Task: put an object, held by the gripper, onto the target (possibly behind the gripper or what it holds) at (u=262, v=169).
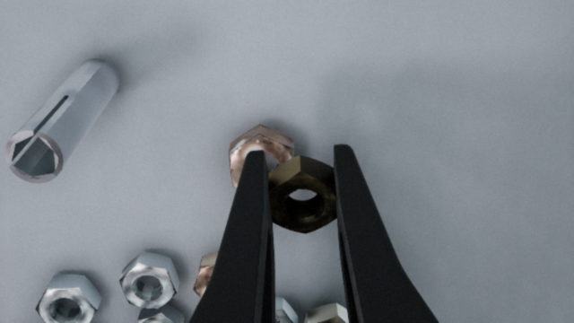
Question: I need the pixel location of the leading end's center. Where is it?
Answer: [302, 184]

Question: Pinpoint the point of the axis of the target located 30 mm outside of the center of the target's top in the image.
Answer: [259, 230]

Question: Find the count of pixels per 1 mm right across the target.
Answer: 4.1

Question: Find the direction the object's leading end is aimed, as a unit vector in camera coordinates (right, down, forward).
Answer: [-0.01, -0.58, 0.81]

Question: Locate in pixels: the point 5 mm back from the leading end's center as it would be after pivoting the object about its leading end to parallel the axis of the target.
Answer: [302, 195]

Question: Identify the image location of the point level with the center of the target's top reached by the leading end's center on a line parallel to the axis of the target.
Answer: [300, 151]

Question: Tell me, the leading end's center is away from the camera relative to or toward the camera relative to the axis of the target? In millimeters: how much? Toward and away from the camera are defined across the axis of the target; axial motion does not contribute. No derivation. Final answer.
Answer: toward, 4.7 mm

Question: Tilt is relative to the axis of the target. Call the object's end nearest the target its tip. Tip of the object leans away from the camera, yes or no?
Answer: No

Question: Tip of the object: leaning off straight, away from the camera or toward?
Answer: Toward
